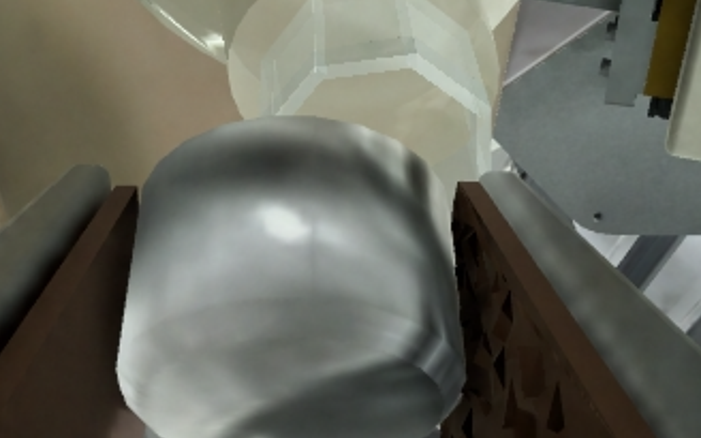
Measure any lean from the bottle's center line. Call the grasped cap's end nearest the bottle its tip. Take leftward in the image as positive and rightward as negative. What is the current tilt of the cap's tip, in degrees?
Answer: -2°
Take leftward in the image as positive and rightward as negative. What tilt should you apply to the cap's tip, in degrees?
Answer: 2°
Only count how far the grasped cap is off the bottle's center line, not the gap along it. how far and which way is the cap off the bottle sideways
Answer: 8.6 mm left
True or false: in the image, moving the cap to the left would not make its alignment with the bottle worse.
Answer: False
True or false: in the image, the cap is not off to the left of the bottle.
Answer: False
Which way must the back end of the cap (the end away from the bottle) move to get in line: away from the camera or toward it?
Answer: Toward it
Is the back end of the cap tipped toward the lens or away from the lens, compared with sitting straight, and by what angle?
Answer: Away from the lens, 15°
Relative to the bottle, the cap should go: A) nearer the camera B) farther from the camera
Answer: A
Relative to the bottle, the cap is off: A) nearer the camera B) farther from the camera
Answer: B
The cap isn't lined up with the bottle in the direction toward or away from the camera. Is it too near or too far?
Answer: Too far
